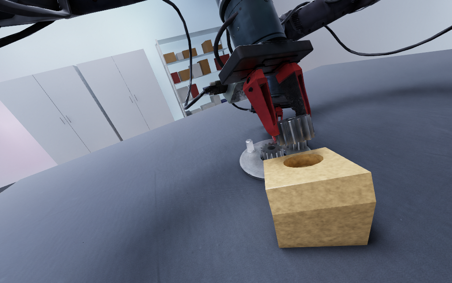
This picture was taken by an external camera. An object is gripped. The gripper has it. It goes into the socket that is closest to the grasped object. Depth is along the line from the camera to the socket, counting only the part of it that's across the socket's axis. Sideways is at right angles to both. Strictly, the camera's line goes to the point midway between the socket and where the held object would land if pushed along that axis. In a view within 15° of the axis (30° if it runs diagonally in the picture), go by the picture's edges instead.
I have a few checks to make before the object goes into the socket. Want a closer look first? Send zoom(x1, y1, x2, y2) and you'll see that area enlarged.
zoom(250, 90, 350, 190)
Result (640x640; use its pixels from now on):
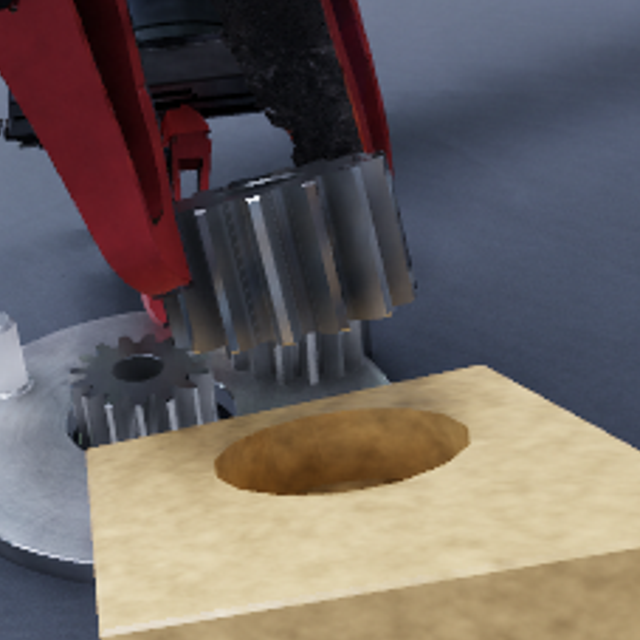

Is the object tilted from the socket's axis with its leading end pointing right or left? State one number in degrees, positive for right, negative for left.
1

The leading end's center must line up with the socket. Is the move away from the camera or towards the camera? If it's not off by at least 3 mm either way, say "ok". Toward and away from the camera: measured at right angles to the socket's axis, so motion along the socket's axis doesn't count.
ok

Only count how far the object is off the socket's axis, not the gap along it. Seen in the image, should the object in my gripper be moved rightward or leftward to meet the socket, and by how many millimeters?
Rightward, 2 mm

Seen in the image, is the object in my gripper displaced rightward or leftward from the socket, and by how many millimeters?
Leftward, 2 mm
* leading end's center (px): x=289, y=317
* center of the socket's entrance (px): x=335, y=448
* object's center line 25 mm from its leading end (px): x=257, y=186
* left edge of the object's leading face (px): x=172, y=342
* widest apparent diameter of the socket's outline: 257 px
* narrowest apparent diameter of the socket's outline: 81 px
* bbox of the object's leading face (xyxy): [174, 283, 417, 354]
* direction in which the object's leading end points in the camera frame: [0.29, 0.95, 0.12]
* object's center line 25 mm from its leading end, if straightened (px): x=259, y=186
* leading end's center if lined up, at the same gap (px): x=304, y=315
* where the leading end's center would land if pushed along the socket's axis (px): x=320, y=449
